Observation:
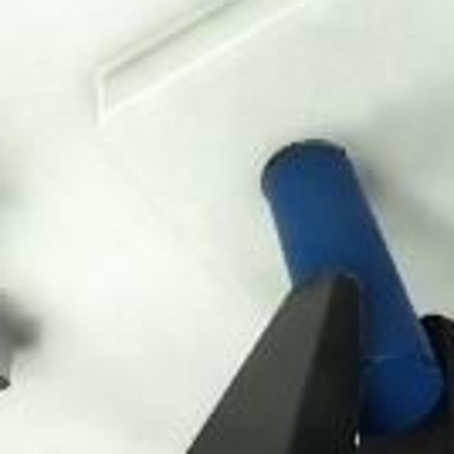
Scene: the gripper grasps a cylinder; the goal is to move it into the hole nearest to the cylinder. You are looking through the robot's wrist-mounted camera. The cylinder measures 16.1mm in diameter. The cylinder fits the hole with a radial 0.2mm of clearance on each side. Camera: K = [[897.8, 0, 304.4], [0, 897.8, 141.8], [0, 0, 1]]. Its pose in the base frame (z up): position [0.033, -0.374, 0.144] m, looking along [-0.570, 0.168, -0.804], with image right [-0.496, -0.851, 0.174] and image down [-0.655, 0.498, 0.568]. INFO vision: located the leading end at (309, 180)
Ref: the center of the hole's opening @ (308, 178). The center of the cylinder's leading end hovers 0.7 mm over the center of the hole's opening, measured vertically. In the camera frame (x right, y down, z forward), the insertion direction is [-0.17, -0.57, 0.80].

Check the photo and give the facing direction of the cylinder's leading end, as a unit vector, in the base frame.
[0.00, 0.03, -1.00]

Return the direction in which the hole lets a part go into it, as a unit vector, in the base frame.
[0.00, 0.00, -1.00]

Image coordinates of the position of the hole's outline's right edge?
(354, 165)

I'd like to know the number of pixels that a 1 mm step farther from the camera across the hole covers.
4.4

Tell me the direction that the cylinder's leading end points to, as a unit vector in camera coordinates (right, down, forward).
[-0.20, -0.55, 0.81]

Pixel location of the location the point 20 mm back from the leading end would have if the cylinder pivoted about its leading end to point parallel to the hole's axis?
(332, 256)

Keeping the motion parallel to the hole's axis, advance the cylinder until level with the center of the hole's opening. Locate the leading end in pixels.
(308, 178)
